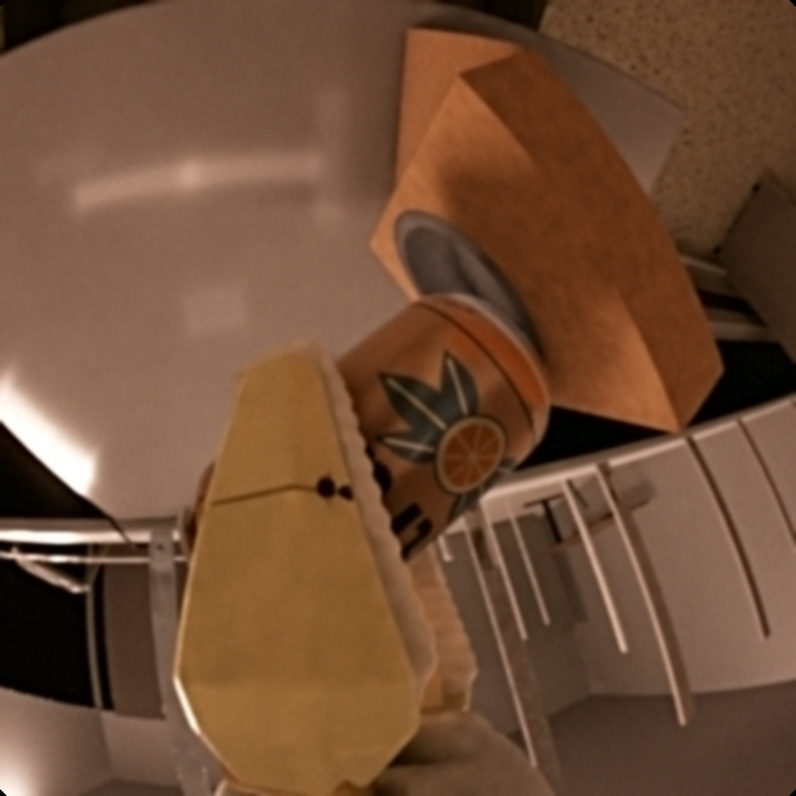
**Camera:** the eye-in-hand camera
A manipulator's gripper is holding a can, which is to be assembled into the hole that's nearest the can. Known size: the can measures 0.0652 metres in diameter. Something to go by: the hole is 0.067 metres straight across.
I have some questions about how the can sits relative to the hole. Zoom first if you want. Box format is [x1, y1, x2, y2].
[280, 180, 690, 590]
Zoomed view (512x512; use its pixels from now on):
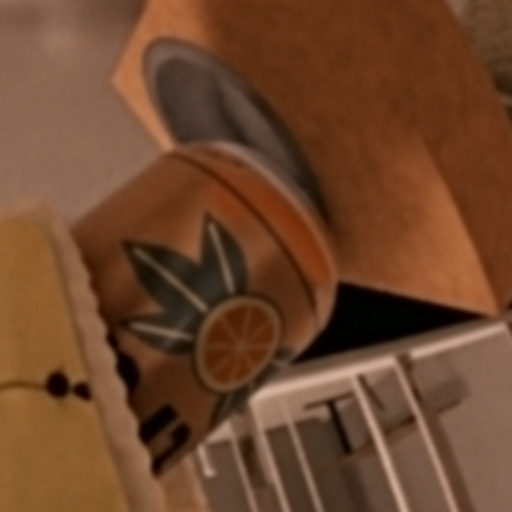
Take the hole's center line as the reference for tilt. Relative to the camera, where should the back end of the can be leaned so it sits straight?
Away from the camera
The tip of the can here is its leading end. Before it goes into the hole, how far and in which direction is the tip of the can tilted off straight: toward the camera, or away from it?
5° away from the camera
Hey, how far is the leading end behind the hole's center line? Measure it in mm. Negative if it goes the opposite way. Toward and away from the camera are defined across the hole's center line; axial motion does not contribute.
-5
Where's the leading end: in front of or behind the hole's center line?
in front
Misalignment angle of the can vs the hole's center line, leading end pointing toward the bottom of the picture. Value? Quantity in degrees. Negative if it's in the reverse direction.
0
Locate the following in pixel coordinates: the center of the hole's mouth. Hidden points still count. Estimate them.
(227, 154)
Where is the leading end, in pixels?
(268, 219)
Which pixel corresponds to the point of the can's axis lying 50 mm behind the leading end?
(133, 335)
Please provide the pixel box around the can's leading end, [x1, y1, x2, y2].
[204, 139, 340, 292]
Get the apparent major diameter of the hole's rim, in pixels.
226 px
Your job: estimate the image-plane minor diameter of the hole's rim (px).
84 px
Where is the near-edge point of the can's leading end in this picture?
(310, 196)
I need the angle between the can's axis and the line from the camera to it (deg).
65°
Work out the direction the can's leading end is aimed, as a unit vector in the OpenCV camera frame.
[0.76, -0.63, 0.17]
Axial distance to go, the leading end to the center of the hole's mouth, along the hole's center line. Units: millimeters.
5 mm
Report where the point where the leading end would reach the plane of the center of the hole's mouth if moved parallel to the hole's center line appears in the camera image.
(280, 209)
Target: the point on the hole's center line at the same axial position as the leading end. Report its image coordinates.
(214, 164)
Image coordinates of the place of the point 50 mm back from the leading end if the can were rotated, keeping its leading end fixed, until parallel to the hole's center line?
(132, 334)
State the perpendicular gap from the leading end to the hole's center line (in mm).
23 mm
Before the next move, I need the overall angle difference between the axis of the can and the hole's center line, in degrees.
5°
